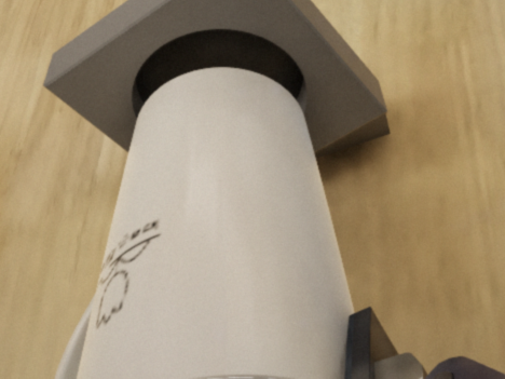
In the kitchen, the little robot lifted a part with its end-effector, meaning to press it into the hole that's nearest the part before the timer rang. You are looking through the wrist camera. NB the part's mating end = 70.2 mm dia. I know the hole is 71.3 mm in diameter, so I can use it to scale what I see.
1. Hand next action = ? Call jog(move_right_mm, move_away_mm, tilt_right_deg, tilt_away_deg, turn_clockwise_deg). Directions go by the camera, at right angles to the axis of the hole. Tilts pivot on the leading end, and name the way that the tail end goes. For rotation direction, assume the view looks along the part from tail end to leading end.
jog(-0.4, -7.9, 0, 0, 0)

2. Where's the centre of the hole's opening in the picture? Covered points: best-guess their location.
[220, 101]

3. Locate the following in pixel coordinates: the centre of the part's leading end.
[221, 129]

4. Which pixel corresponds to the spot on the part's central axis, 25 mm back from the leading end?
[222, 174]

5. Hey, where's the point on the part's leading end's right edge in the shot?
[302, 128]

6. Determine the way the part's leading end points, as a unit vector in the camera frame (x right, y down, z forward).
[-0.08, -0.61, 0.79]

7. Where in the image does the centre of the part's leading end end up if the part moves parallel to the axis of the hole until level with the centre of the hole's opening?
[221, 115]

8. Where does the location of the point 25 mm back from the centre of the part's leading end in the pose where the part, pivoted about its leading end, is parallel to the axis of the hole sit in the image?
[222, 174]
